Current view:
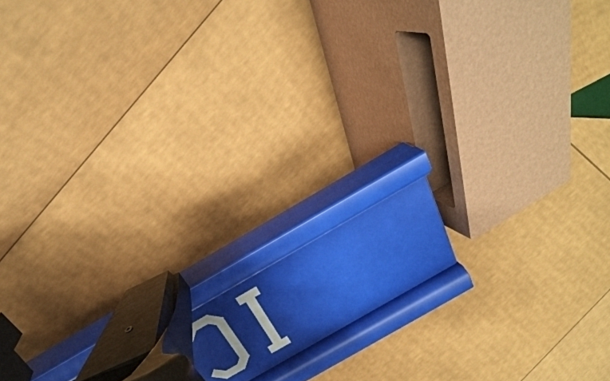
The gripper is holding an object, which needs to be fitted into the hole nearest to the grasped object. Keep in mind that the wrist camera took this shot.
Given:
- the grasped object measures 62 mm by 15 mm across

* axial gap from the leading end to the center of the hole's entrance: 4.1 mm
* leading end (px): x=440, y=217
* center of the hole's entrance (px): x=426, y=125
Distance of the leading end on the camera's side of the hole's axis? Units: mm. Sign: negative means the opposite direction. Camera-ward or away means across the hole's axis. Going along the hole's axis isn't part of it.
-16.8
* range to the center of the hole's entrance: 18.5 cm
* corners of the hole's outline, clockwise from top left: x=394, y=30, x=429, y=33, x=455, y=209, x=424, y=194
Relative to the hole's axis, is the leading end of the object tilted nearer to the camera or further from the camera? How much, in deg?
nearer, 11 degrees
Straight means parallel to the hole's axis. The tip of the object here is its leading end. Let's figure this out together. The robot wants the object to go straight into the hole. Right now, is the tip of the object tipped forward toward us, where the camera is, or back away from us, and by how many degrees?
Forward toward us, 11 degrees.
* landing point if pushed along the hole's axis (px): x=449, y=211
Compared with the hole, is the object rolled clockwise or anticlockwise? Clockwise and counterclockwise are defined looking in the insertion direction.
anticlockwise
